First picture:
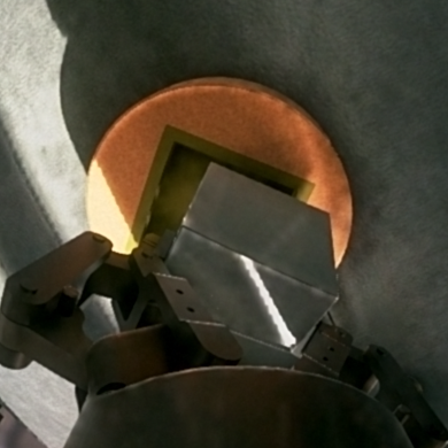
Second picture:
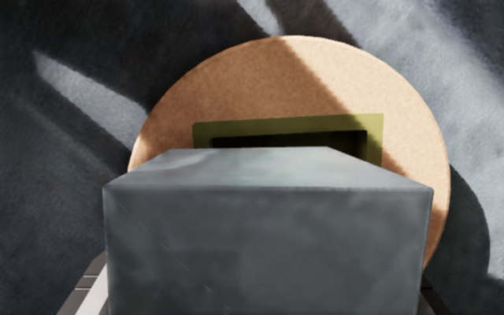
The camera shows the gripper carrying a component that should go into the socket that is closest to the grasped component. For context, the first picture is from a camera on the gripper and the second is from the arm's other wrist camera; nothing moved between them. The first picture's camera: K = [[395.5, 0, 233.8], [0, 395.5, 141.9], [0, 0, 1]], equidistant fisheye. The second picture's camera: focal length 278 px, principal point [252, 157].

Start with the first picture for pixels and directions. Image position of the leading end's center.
[245, 239]

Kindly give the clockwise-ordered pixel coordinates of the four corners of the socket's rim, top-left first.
[173, 140], [298, 190], [247, 291], [137, 247]

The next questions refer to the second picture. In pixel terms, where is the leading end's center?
[249, 222]

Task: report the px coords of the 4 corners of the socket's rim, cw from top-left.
[208, 137], [367, 129], [362, 272], [220, 280]

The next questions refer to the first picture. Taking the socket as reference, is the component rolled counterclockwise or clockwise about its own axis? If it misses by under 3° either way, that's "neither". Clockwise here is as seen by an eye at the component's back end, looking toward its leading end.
neither

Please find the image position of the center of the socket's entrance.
[212, 222]

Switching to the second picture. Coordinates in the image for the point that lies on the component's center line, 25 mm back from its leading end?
[250, 250]

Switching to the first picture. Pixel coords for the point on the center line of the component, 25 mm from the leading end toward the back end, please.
[241, 264]

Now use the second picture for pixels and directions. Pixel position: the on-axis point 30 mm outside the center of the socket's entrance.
[302, 239]

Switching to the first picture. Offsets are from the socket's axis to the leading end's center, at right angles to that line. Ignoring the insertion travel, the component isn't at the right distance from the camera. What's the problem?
It's too far from the camera.

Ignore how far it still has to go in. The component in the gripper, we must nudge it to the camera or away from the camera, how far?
To the camera, 1.3 mm.

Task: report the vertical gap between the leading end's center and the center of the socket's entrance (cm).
0.87

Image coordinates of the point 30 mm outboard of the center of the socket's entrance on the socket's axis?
[203, 248]

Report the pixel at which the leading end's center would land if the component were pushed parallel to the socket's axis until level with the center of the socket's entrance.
[246, 232]

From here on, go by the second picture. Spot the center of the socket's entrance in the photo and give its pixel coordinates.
[290, 209]

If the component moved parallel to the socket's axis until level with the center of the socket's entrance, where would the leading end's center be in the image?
[249, 214]

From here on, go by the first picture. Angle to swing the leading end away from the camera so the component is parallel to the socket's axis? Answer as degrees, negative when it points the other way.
1.4

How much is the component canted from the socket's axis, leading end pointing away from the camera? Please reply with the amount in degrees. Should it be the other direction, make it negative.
-1.4

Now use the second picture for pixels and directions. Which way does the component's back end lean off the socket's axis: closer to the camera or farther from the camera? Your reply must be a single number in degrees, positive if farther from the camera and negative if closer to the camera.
-1.4

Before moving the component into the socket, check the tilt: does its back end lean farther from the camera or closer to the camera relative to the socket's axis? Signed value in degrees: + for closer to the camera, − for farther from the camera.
1.4
